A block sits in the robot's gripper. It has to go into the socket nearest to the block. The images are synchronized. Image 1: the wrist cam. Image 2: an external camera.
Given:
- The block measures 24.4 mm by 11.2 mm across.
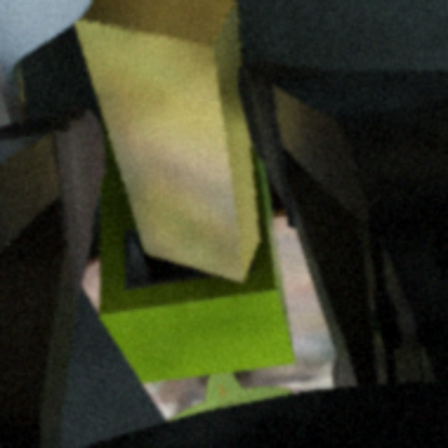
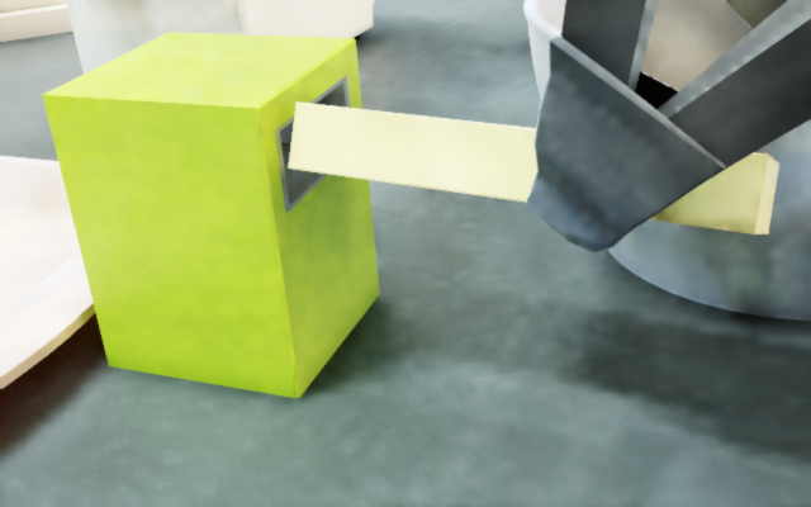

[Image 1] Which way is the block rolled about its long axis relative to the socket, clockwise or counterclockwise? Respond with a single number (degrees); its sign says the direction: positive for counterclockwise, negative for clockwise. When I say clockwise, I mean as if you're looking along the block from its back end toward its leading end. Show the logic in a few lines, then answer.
Across its leading end, its midline runs from (154, 233) to (252, 263)
Matched to the socket, that would run from (149, 254) to (255, 242)
So it's rolled about 25° clockwise
So: -25
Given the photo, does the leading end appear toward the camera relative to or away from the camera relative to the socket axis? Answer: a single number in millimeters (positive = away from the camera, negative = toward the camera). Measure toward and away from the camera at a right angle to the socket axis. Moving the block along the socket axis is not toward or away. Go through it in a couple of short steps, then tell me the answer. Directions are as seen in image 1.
Image 1: leading end at (202, 248), socket at (186, 250)
Image 2: leading end at (323, 140), socket at (317, 141)
Let g be the gap along the axis, d the offset away from image 1's camera, and s the offset to the right in image 1
s ≈ 3.5 mm
In image 1 it looks -0.9 mm out along the axis: 0.5 g + 0.86 d - 0.02 s = -0.9
In image 2 it looks 1.1 mm out along the axis: 0.9 g + 0.27 d - 0.34 s = 1.1
Solving: g = 3.4 mm, d = -3.0 mm
So: -3.0
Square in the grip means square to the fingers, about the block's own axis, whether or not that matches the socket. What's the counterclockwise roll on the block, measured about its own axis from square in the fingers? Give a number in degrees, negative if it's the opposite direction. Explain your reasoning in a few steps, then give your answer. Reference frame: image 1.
Across its leading end, its midline runs from (154, 233) to (252, 263)
Square in the fingers, that would run from (149, 255) to (254, 240)
So it's rolled about 28° clockwise
So: -28
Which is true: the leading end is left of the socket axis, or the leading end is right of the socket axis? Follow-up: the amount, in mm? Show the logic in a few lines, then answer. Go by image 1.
Leading end at (202, 248), socket at (186, 250)
Gap along the axis ≈ 3.4 mm
Pushed straight in, it lands at (204, 255)
Its miss has a component of 15.0 px right
Scale that way ≈ 4.27 px/mm
Offset = 15.0 / 4.27 = 3.5 mm
So: 3.5 mm right
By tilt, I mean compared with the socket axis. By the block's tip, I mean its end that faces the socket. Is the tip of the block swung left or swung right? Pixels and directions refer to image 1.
It's swung left.
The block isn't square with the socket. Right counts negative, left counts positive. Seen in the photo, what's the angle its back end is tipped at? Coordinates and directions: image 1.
-5°
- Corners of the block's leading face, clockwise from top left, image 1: (163, 214), (260, 242), (244, 285), (144, 254)
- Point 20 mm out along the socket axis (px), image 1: (169, 206)
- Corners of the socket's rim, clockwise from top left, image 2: (279, 131), (343, 82), (350, 149), (289, 205)
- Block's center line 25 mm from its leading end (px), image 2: (451, 156)
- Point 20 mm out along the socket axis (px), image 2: (418, 148)
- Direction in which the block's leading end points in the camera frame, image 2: [-0.90, -0.16, 0.40]
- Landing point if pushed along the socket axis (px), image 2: (306, 139)
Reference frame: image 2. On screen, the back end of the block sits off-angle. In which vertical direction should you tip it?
Up
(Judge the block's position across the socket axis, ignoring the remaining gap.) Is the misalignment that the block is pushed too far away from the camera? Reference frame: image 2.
No
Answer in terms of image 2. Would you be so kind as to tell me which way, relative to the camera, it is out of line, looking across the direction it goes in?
Toward the camera
